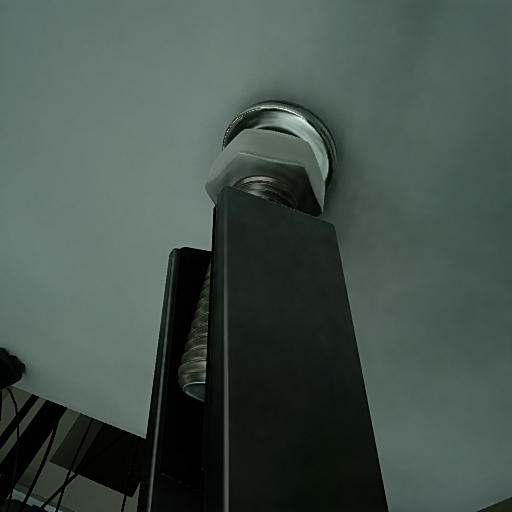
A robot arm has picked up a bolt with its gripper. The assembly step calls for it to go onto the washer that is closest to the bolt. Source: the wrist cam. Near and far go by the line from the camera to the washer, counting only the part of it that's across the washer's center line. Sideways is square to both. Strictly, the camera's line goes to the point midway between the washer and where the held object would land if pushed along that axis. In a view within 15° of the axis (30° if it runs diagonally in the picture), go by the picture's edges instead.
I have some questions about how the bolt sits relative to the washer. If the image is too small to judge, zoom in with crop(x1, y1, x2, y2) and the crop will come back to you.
crop(180, 40, 400, 260)
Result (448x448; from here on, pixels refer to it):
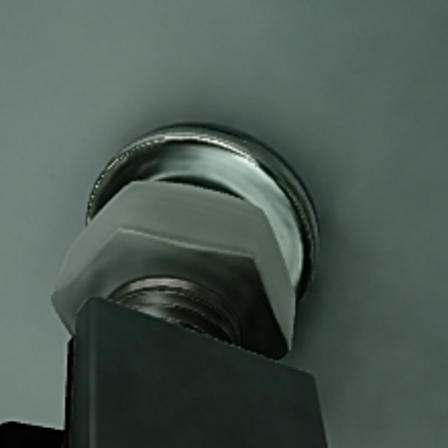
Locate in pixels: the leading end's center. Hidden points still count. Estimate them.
(182, 270)
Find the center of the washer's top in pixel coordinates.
(194, 250)
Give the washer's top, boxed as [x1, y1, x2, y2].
[83, 134, 312, 345]
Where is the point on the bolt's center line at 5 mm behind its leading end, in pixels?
(177, 293)
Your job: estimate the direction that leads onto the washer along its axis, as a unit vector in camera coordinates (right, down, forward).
[0.32, -0.68, 0.66]
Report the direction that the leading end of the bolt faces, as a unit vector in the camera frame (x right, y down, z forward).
[0.17, -0.79, 0.58]
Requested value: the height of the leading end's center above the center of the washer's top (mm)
8.8
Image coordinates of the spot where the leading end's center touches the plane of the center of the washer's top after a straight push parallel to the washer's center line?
(199, 238)
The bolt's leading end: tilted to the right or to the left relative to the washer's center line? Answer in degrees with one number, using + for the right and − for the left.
-11
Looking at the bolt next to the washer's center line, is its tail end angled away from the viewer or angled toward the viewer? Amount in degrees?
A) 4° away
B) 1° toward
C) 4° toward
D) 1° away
A
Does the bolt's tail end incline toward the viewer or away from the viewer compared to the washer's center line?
Away
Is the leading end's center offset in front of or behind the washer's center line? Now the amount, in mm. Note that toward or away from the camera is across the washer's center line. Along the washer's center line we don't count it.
2.4 mm in front
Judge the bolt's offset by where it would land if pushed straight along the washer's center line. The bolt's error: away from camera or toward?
Toward the camera.
